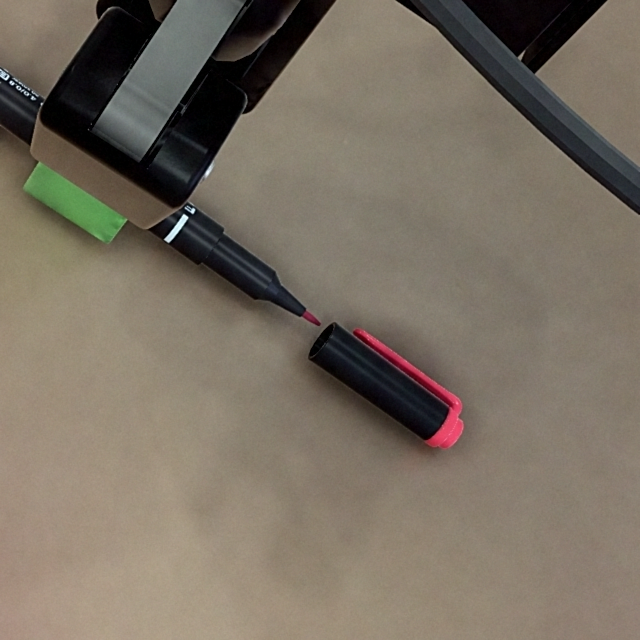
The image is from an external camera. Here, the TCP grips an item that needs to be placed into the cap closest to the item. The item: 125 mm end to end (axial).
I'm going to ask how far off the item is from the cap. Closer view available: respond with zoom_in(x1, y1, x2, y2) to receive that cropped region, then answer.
zoom_in(190, 270, 350, 430)
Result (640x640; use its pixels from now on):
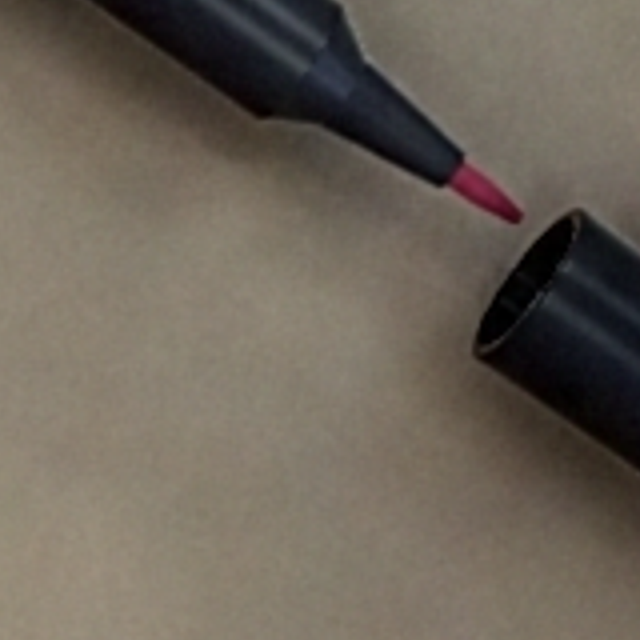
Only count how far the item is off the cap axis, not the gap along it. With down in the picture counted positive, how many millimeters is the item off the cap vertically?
-2.7 mm
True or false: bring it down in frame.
True
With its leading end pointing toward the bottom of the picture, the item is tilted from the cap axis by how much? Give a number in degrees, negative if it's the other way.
0
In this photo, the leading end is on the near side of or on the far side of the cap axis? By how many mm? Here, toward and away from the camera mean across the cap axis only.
2.3 mm to the far side
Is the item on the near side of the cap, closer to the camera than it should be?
No
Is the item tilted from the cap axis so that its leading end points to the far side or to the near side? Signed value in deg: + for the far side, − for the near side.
0
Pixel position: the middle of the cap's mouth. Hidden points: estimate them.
x=526, y=282
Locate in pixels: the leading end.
x=522, y=221
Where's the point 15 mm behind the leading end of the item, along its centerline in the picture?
x=316, y=73
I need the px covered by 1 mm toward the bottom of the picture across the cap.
17.3
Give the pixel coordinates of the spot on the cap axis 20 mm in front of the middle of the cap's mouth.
x=249, y=82
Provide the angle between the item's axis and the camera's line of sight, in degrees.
77
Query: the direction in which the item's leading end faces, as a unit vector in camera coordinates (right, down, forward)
[0.79, 0.57, 0.22]
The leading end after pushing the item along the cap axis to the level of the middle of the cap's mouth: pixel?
x=546, y=238
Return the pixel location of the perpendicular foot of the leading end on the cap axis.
x=502, y=264
